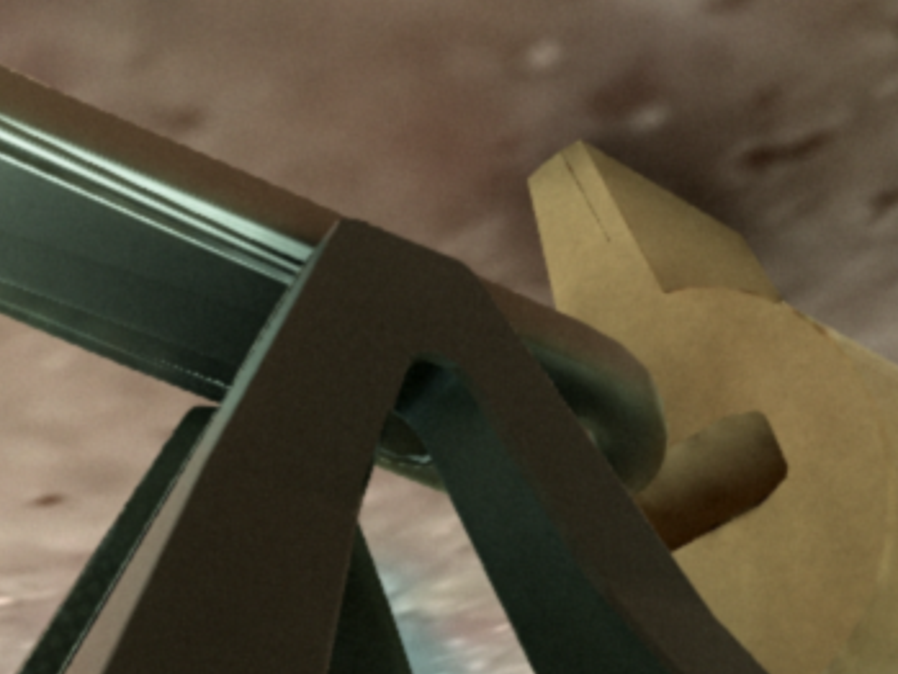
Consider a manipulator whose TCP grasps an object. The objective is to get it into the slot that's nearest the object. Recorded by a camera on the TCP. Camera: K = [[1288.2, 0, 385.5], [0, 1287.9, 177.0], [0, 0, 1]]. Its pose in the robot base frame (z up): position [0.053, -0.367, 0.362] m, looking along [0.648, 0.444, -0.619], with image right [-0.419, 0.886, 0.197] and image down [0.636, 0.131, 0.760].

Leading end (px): [645, 466]
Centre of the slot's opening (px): [677, 496]
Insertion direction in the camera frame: [0.69, 0.34, 0.64]
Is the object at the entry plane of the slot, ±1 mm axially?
No
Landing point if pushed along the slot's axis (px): [701, 486]
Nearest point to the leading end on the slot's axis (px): [620, 477]
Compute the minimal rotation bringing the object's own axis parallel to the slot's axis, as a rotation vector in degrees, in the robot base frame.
[-15, 5, -12]
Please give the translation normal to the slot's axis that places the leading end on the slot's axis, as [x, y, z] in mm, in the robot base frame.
[2.9, -1.0, -0.3]
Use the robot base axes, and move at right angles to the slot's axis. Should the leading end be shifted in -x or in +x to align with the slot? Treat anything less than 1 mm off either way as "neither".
+x
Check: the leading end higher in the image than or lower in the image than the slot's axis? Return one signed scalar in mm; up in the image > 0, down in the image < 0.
2
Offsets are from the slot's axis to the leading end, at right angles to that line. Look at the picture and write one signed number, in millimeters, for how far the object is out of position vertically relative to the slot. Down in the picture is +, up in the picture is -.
-2 mm
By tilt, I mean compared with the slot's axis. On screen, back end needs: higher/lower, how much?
Lower, 4°
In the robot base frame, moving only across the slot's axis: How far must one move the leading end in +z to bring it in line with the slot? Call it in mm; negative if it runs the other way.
0
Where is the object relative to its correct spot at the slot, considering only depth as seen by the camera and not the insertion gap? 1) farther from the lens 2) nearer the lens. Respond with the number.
2
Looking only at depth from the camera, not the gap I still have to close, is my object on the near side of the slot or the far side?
It's on the near side.
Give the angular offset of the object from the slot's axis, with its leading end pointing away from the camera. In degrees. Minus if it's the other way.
-20
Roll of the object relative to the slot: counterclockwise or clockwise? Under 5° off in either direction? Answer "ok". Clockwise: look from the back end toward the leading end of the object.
ok
